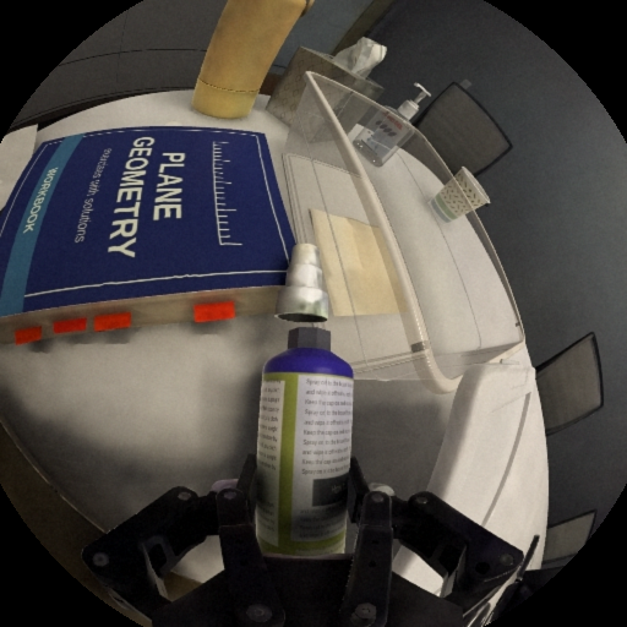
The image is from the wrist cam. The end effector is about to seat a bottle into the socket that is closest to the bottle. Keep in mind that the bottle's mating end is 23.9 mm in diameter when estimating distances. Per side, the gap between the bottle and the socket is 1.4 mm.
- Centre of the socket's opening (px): [301, 318]
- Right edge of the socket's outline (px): [324, 319]
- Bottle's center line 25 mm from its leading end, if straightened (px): [307, 376]
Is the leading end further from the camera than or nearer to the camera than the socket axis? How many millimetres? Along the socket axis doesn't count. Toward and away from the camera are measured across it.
Hard to tell from this view: somewhere between 12.0 mm nearer and 5.0 mm further. A closer look or another angle would help.
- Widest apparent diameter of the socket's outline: 46 px
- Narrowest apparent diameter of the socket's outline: 8 px
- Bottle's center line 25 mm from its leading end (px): [308, 376]
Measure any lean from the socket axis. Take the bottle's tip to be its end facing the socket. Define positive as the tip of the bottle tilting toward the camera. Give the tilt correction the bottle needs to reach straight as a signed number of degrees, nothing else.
10
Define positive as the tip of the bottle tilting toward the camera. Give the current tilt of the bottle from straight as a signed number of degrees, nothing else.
-10
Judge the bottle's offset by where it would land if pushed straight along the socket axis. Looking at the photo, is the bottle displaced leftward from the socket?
No
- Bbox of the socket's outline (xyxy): [277, 313, 324, 322]
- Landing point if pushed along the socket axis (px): [311, 319]
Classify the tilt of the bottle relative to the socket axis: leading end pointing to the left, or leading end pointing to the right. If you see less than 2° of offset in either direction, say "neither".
neither
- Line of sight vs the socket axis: 80°
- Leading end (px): [310, 333]
